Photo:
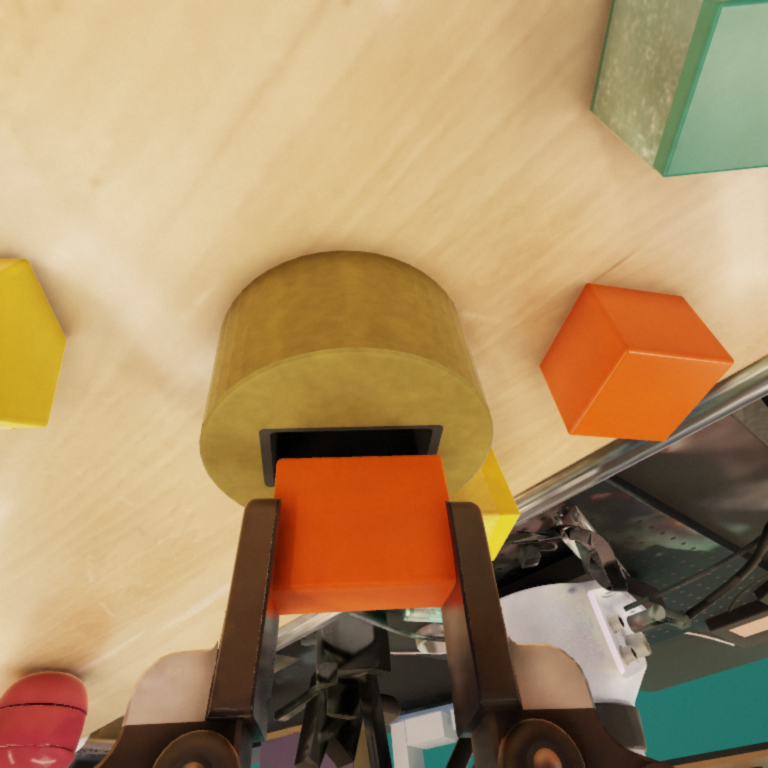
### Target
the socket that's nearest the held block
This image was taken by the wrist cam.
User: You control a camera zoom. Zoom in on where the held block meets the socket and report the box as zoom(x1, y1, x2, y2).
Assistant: zoom(200, 400, 510, 710)
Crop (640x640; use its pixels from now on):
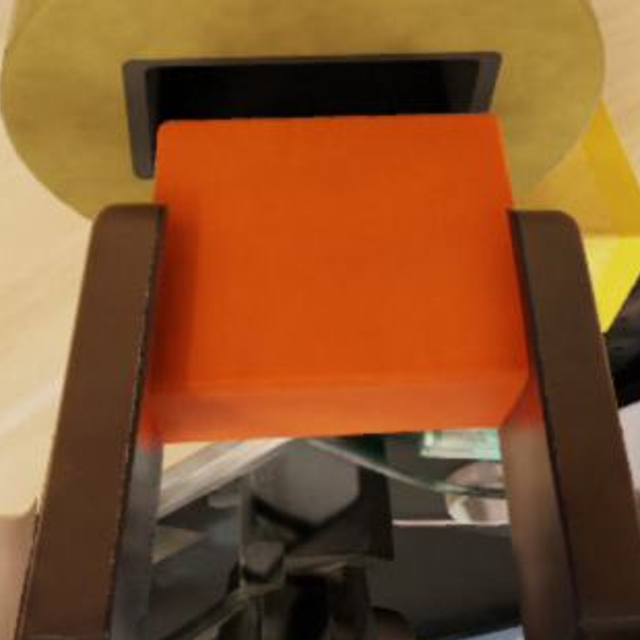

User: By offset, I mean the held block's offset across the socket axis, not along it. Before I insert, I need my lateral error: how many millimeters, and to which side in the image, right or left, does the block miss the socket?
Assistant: 1.6 mm, right

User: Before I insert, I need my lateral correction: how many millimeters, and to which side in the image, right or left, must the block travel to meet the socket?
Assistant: 1.6 mm, left

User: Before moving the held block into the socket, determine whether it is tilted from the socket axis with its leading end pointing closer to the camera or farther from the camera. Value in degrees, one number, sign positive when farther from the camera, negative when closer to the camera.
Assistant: +1

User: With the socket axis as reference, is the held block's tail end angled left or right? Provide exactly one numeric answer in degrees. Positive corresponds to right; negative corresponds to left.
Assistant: -1

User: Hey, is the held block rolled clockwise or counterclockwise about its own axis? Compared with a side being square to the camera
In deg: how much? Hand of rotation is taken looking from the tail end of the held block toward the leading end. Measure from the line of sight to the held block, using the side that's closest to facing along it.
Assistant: Clockwise, 3 degrees

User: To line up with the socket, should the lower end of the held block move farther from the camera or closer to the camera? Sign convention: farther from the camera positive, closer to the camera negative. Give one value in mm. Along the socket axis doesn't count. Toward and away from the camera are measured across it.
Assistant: +2.1

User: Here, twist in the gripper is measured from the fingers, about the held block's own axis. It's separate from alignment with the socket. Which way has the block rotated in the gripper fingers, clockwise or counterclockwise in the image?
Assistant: Counterclockwise
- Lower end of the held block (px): (327, 163)
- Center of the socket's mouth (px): (310, 118)
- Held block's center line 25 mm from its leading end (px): (337, 378)
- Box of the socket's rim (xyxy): [140, 58, 481, 173]
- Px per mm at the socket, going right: 8.4
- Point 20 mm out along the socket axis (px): (320, 270)
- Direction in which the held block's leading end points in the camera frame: [-0.07, -0.70, 0.71]
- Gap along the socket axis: 8.0 mm
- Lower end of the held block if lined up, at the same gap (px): (314, 174)
